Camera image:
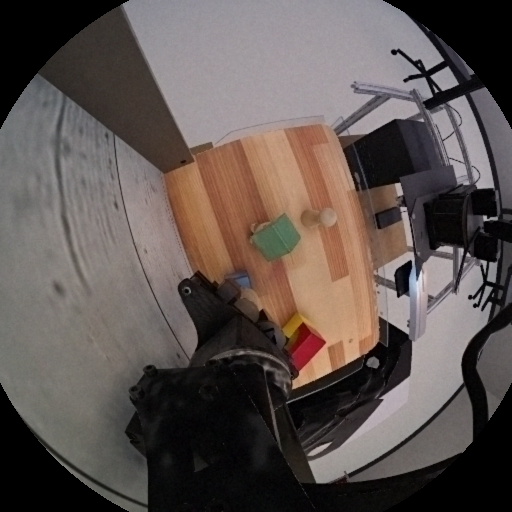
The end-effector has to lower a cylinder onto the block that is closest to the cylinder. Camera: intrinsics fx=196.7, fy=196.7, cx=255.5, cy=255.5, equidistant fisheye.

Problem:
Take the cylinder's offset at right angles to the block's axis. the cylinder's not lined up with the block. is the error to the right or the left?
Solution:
to the right

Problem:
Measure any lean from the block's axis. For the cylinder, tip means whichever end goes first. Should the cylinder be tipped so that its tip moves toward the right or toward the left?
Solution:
Its tip should move toward the left.

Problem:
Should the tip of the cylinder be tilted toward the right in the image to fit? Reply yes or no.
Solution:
no

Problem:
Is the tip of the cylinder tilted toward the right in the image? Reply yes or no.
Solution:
yes
